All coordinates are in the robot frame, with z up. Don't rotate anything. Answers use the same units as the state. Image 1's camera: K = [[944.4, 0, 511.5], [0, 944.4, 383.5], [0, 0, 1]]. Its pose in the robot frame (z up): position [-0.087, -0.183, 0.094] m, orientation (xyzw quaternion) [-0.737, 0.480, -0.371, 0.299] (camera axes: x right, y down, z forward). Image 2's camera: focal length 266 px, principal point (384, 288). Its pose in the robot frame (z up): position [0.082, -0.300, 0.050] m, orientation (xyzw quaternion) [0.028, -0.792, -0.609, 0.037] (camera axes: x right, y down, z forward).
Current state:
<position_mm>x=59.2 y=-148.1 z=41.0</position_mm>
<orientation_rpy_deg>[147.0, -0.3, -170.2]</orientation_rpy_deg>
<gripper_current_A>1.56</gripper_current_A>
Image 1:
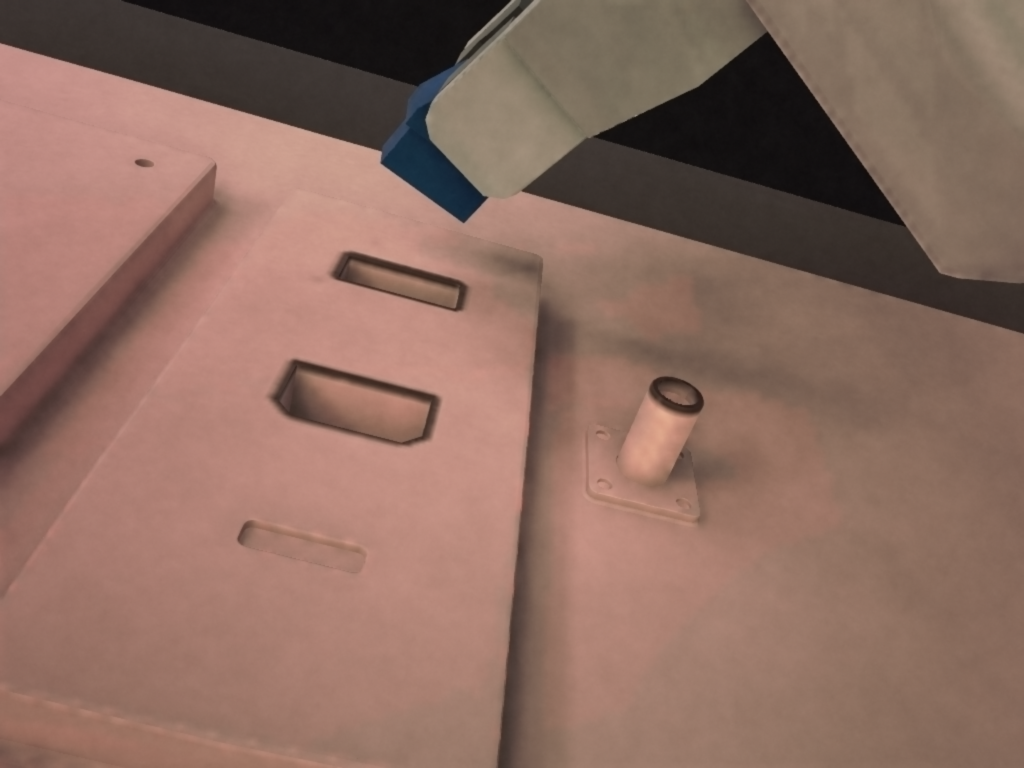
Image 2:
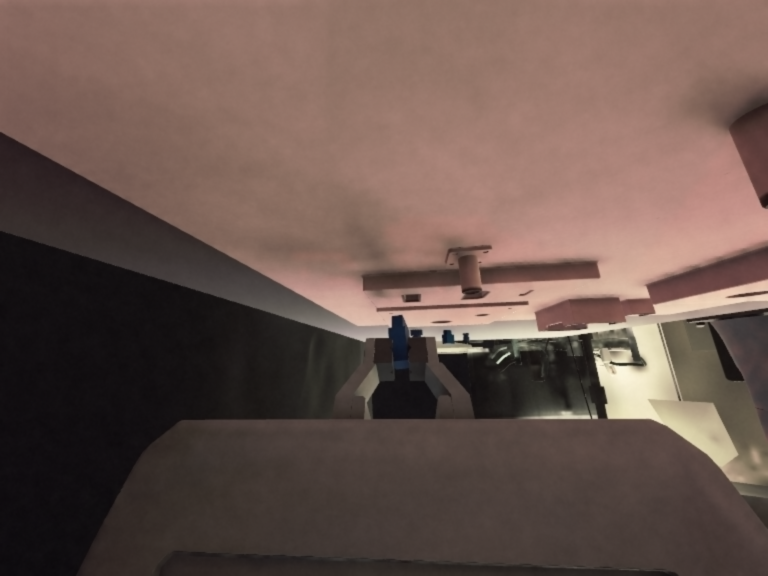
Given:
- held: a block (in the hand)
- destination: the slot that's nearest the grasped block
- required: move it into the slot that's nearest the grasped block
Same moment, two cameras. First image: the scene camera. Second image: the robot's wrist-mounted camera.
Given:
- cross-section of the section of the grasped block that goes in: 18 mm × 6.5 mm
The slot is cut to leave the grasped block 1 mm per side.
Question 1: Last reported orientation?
[147.0, -0.3, -170.2]

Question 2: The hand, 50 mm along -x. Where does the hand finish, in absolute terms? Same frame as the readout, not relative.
x=9.2 y=-148.1 z=41.0
